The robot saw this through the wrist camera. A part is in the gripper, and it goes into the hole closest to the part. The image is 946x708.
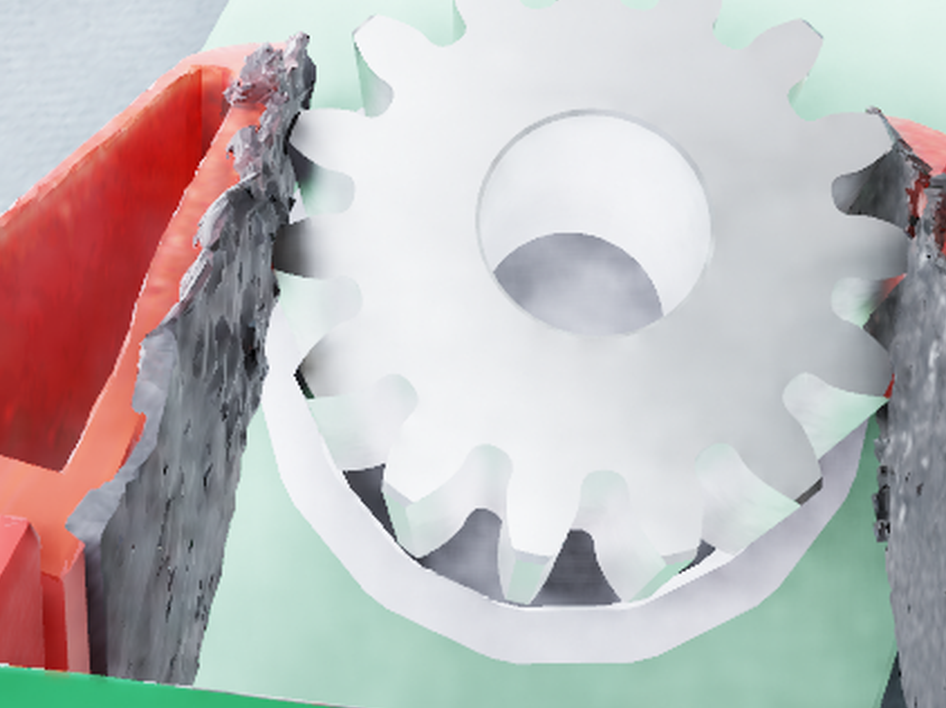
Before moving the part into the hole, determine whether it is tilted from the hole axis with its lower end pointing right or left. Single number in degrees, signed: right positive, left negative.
0.0

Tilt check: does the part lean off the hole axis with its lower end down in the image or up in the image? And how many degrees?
5.8 degrees down

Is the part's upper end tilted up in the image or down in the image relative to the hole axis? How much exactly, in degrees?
5.8 degrees up
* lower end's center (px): x=570, y=323
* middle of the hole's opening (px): x=568, y=325
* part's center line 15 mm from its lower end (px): x=584, y=267
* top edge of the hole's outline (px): x=566, y=72
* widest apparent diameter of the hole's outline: 541 px
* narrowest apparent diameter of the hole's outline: 526 px
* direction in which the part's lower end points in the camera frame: [-0.04, 0.45, 0.89]
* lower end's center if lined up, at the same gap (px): x=570, y=319
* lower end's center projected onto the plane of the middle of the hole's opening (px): x=568, y=328
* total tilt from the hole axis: 5.8 degrees
